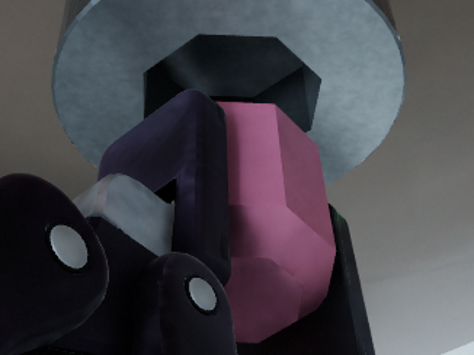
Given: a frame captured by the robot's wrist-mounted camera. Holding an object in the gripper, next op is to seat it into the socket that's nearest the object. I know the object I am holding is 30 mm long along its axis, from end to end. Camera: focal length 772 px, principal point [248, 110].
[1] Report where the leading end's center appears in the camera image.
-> [233, 167]

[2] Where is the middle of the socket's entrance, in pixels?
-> [230, 102]

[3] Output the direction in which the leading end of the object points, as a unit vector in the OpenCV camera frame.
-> [-0.04, -0.58, 0.81]

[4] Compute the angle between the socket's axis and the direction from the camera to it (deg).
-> 45°

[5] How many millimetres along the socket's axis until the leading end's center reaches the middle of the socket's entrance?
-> 12.9 mm

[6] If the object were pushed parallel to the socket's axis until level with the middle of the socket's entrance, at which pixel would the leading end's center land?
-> [231, 114]

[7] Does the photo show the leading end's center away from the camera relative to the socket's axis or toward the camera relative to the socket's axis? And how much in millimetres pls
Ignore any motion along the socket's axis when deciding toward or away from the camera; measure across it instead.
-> Away, 3.2 mm

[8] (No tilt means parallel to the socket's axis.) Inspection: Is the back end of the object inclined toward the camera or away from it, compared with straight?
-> The back end is inclined 10° toward the camera.

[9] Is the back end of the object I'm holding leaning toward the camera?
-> Yes.
